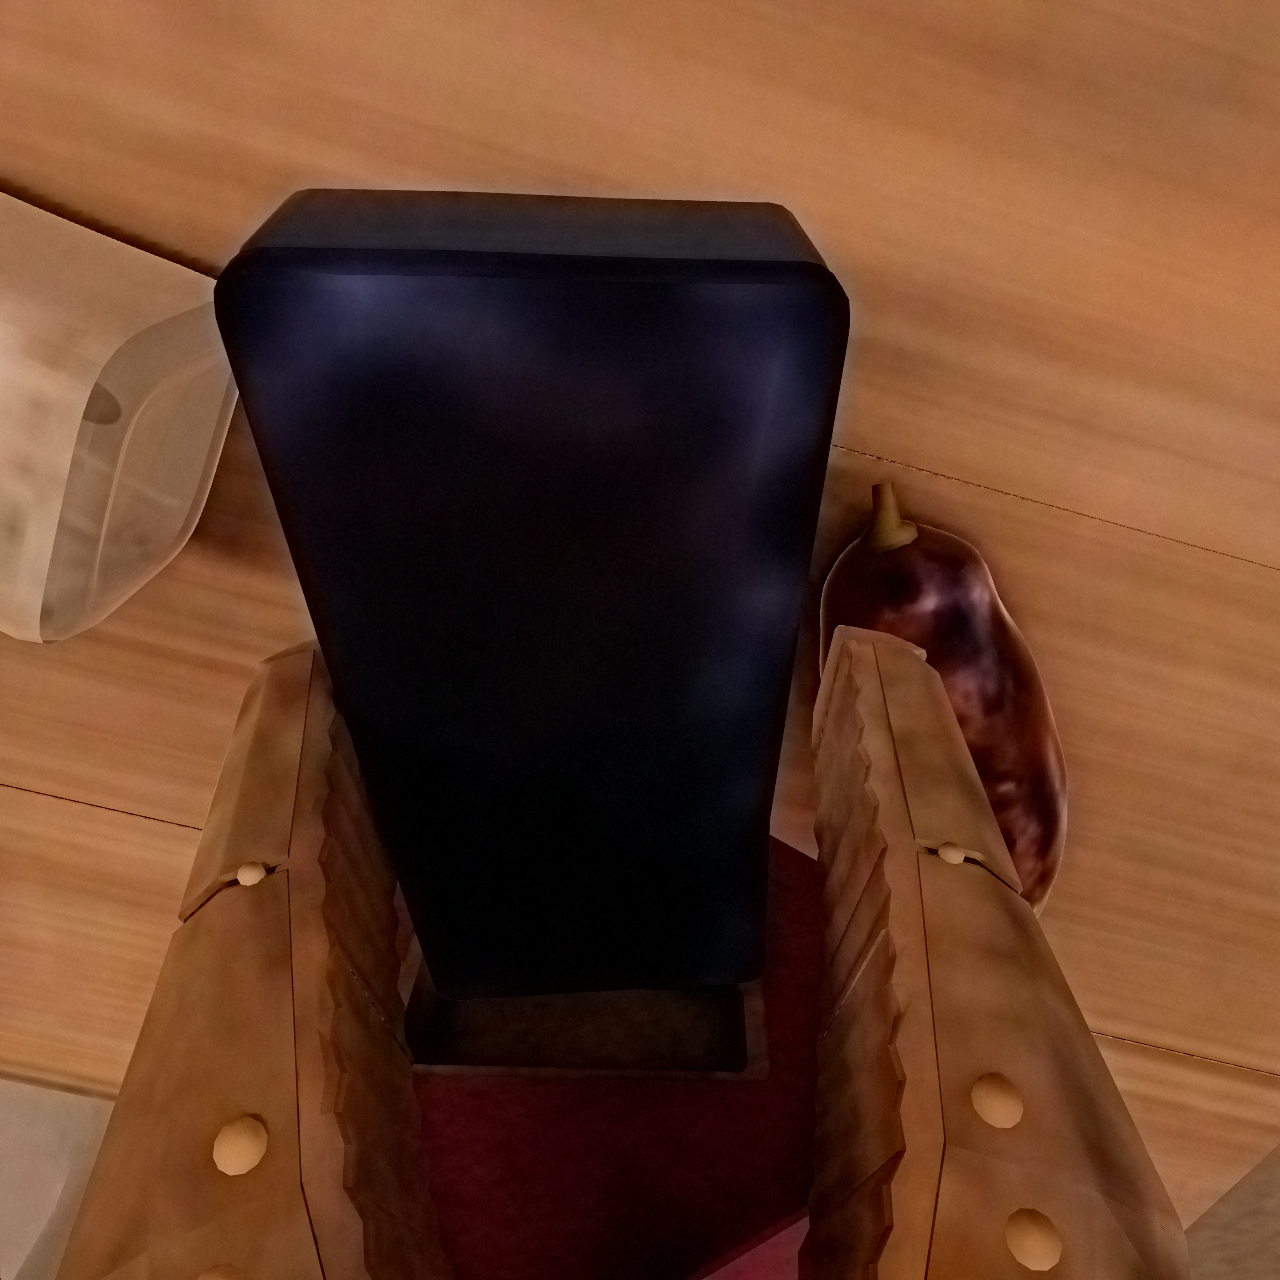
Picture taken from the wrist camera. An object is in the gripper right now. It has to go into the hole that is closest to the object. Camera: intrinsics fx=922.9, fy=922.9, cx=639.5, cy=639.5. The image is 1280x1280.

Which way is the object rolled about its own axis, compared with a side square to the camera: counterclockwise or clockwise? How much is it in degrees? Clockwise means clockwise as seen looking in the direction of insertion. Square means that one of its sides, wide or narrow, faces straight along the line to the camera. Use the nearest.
2° clockwise
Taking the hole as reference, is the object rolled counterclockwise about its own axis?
Yes
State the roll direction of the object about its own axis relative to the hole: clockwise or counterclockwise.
Counterclockwise
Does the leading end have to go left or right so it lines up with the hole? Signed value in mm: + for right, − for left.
-5.4
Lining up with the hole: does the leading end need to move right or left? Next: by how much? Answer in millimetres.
5.4 mm left
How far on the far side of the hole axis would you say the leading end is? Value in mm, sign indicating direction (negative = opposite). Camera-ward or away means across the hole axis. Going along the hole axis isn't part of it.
+6.1
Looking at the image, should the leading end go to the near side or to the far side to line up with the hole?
Near side
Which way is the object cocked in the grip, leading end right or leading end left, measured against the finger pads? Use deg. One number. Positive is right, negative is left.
0
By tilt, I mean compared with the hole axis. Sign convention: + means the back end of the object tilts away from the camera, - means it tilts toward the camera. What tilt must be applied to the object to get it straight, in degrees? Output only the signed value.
+9
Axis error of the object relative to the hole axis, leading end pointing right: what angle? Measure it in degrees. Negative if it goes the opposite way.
0
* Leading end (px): (600, 924)
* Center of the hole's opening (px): (576, 987)
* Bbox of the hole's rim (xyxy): [389, 917, 748, 1072]
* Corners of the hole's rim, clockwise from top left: (434, 917), (738, 922), (748, 1072), (389, 1063)
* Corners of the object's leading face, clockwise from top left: (458, 869), (737, 853), (760, 986), (442, 1005)
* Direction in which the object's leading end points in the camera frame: [0.02, 0.77, 0.63]
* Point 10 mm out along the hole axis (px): (573, 950)
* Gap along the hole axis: 9.5 mm
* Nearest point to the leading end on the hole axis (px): (573, 952)
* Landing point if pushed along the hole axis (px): (602, 959)
